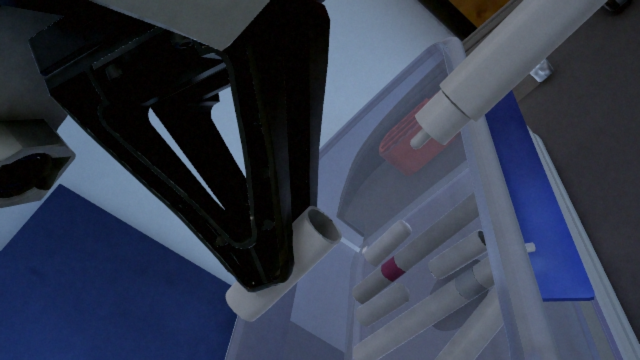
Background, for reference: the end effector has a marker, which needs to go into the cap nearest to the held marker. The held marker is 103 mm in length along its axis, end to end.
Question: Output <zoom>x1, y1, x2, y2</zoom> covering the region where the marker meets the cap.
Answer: <zoom>260, 0, 610, 350</zoom>
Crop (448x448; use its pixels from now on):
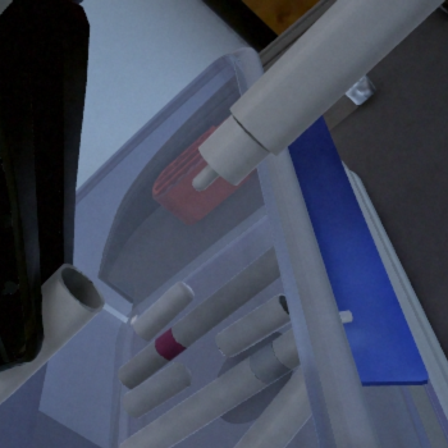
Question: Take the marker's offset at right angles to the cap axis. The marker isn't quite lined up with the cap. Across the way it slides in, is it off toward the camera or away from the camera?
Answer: away
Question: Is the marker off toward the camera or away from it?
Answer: away
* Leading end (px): (194, 188)
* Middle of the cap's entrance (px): (81, 287)
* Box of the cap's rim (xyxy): [61, 267, 100, 308]
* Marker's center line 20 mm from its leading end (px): (271, 114)
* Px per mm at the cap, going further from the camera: 2.0
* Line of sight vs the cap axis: 65 degrees
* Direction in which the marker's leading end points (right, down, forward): [-0.64, 0.66, 0.39]
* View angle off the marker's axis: 77 degrees
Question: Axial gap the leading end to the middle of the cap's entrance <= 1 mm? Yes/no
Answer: No
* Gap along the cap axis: 32 mm
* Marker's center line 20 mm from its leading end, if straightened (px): (271, 114)
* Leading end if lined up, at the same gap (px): (187, 183)
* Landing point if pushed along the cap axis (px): (88, 291)
